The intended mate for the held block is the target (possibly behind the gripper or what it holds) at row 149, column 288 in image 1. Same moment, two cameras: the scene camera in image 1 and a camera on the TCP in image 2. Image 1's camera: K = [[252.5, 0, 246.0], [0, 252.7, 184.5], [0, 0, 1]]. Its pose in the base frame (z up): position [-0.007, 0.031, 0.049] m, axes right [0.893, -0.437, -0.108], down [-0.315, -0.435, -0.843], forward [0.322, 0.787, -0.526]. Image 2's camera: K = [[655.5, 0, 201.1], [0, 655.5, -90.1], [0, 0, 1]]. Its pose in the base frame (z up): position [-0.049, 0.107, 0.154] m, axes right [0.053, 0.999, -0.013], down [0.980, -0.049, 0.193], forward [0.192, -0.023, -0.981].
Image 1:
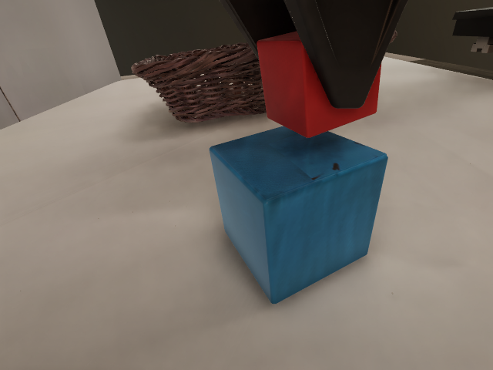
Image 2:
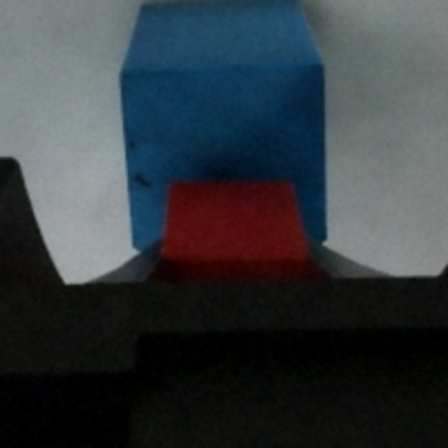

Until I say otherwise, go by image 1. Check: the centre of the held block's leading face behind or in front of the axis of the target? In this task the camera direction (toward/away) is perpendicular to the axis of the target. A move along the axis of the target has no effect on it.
Behind
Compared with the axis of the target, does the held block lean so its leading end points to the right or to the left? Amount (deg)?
Right, 3°
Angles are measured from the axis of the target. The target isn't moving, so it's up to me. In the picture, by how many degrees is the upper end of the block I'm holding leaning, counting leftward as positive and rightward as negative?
3°
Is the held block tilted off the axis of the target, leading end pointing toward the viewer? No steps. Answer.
No
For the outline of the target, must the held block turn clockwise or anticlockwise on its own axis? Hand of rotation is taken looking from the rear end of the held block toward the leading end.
Anticlockwise
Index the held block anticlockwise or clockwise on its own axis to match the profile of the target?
Anticlockwise
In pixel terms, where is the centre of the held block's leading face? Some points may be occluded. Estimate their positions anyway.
(317, 116)
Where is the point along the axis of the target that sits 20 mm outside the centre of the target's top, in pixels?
(287, 96)
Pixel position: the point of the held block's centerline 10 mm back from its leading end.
(317, 89)
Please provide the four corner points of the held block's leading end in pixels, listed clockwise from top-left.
(266, 118), (325, 99), (377, 113), (307, 139)
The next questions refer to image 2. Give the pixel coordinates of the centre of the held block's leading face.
(231, 239)
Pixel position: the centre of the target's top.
(225, 161)
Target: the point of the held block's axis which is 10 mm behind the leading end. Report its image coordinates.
(232, 267)
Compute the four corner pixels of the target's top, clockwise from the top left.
(116, 72), (325, 63), (328, 246), (132, 254)
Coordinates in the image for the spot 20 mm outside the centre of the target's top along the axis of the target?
(227, 214)
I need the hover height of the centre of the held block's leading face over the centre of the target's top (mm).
9.7 mm
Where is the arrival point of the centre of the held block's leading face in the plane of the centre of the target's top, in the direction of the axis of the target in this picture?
(229, 212)
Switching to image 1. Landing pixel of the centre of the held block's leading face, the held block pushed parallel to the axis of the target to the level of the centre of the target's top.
(316, 139)
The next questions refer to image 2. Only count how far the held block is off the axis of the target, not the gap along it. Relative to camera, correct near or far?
Near
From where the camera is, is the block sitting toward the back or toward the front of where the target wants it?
back
